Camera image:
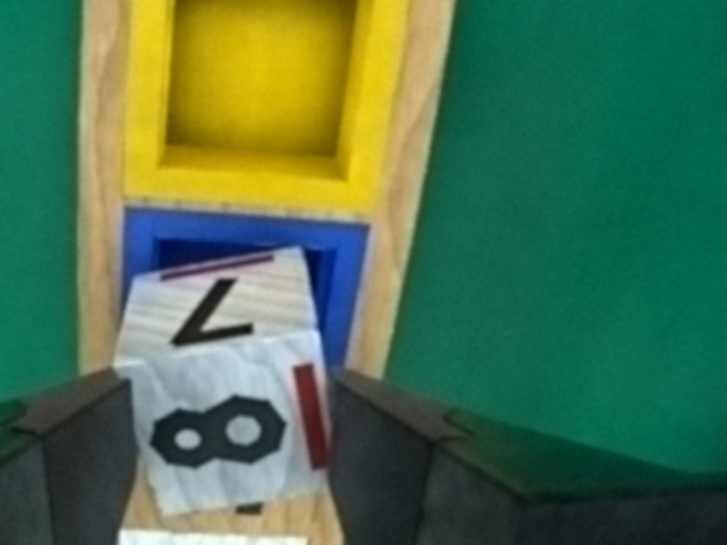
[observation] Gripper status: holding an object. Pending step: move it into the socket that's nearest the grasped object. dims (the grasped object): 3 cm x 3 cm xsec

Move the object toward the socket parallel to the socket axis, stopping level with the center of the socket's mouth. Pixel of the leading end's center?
(232, 320)

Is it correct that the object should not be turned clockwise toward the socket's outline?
No

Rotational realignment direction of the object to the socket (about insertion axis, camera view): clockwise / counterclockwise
clockwise

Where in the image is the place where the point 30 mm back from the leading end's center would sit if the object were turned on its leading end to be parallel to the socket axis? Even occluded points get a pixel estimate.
(238, 439)

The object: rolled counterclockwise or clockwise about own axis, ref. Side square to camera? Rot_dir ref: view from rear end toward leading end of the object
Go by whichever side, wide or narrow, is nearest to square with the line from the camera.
Counterclockwise

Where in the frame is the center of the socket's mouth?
(237, 321)

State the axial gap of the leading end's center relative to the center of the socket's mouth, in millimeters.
4.8 mm

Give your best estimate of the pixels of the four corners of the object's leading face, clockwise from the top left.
(133, 275), (301, 245), (325, 387), (172, 412)

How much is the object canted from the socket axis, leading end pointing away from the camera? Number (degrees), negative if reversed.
2.6

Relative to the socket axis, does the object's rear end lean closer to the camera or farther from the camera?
Closer

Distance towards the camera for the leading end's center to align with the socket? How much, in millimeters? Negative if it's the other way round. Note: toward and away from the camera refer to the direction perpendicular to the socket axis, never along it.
-0.2

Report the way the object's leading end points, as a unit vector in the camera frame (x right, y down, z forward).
[-0.01, -0.45, 0.89]

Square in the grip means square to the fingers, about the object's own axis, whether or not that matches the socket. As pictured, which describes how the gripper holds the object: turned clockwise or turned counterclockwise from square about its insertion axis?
It's held turned counterclockwise from square.

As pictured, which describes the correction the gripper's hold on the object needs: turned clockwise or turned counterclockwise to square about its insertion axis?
It needs to be turned clockwise.

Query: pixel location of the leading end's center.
(233, 333)
